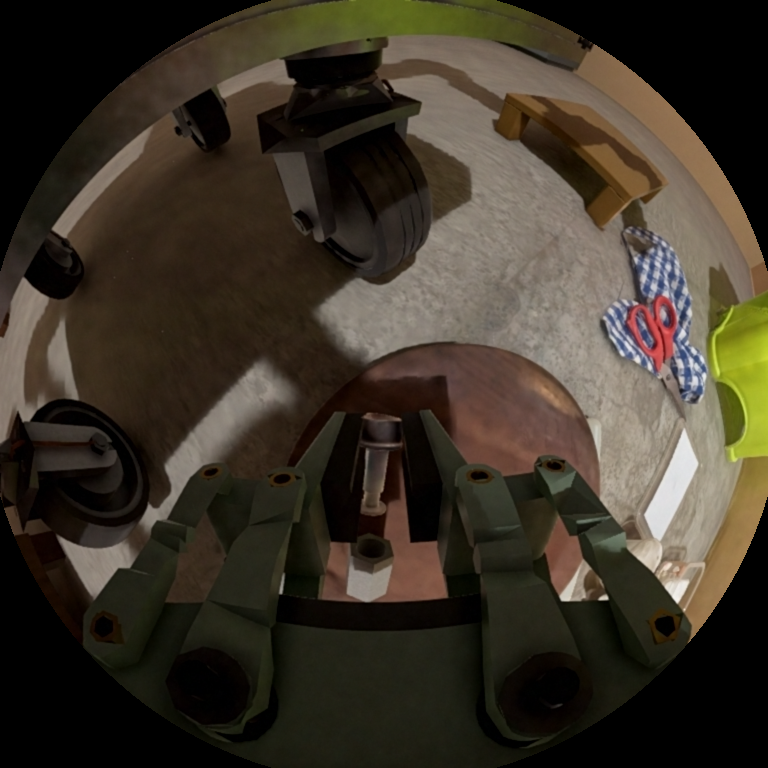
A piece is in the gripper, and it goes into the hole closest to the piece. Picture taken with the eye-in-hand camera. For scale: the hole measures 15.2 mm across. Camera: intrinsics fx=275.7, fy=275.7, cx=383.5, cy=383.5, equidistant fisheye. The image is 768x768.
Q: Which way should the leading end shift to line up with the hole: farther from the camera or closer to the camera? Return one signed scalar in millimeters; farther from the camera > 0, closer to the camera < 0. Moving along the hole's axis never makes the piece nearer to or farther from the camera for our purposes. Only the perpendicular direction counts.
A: +4.5

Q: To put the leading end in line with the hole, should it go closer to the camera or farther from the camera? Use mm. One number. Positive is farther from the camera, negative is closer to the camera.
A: +4.5

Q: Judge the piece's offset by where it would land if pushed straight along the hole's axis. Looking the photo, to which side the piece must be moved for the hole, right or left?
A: Right

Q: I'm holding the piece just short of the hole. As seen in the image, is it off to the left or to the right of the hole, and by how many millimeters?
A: To the left, 3.1 mm

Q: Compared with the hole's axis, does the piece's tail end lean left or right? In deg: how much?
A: 1 degree left

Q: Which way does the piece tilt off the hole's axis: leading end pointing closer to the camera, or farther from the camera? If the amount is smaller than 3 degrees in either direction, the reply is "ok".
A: closer

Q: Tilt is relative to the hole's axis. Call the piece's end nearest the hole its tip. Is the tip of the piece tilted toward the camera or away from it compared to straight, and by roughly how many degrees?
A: Toward the camera, 6°
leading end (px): [370, 509]
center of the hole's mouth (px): [371, 548]
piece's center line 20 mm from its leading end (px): [375, 468]
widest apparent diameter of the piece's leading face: 31 px
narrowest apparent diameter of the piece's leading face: 14 px
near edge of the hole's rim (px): [370, 558]
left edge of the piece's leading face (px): [355, 507]
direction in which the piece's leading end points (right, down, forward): [-0.12, 0.99, 0.05]
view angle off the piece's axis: 61 degrees
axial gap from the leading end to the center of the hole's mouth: 28.0 mm
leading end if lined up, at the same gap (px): [378, 504]
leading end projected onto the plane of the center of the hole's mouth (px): [364, 553]
